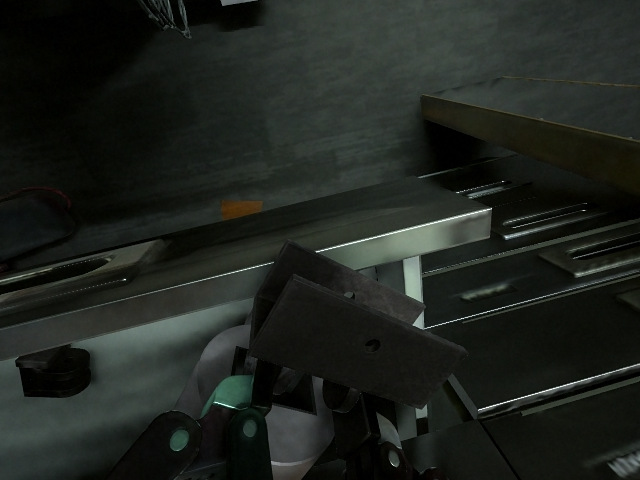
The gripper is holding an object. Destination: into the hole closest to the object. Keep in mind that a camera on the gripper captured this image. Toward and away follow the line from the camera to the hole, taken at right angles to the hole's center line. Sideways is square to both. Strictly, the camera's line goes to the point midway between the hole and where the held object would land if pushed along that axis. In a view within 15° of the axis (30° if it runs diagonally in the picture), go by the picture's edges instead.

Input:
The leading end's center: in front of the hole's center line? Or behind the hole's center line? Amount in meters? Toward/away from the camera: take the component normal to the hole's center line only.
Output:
In front, 0.0168 m
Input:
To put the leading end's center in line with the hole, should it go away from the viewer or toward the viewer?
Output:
Away
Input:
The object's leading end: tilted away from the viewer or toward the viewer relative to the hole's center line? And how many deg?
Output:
Toward, 3 degrees
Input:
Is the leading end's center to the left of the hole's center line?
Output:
No
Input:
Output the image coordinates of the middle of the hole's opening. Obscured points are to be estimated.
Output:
(274, 379)
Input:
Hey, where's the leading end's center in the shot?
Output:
(298, 391)
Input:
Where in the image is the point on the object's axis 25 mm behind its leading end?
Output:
(327, 348)
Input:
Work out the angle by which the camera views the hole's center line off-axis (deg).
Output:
47 degrees
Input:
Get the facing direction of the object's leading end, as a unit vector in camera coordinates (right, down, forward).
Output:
[-0.49, 0.84, 0.22]
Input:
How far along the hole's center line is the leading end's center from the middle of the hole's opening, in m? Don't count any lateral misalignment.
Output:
0.0191 m
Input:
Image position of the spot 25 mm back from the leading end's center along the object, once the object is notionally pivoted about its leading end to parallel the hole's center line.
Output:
(327, 350)
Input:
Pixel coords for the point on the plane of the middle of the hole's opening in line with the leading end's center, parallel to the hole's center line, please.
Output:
(279, 418)
